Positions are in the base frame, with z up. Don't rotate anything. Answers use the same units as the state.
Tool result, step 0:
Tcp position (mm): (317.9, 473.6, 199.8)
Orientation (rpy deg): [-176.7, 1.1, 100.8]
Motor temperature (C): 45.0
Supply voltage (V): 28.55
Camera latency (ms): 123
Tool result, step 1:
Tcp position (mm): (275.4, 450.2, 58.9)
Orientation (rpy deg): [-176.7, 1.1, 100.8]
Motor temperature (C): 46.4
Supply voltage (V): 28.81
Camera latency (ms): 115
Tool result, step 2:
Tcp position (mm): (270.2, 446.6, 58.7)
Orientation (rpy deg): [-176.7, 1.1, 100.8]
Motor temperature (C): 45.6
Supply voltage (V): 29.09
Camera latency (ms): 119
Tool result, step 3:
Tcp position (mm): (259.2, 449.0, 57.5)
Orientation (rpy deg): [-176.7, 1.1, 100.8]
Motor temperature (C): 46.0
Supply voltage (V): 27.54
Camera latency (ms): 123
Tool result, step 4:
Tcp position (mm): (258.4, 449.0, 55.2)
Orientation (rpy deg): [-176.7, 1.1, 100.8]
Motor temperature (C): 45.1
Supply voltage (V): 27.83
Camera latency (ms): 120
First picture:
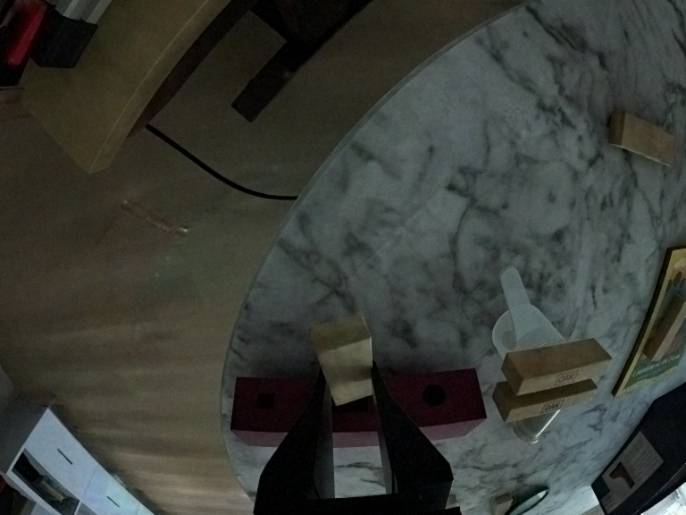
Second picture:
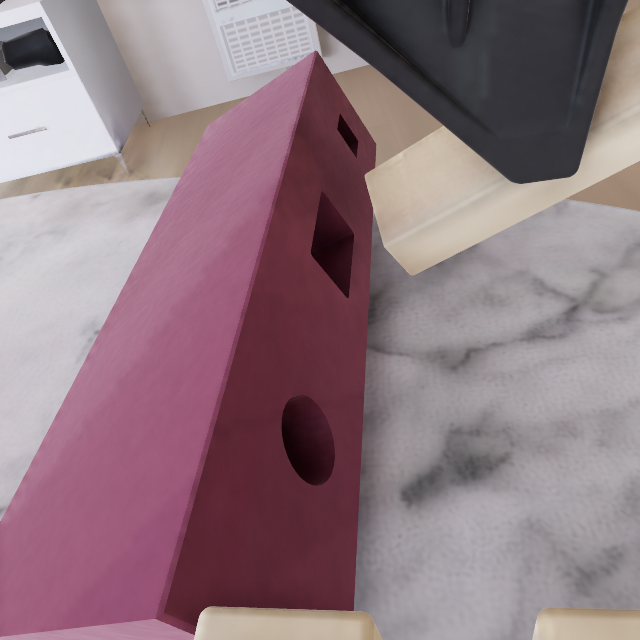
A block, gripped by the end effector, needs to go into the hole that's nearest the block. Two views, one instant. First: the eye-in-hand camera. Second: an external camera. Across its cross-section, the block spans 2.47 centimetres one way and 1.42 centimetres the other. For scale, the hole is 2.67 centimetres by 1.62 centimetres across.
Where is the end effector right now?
(258.4, 449.0, 55.2)
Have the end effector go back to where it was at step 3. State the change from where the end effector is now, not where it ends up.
(0.8, 0.0, 2.3)
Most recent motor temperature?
45.1 C
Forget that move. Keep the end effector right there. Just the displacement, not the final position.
(0.0, 0.0, 0.0)
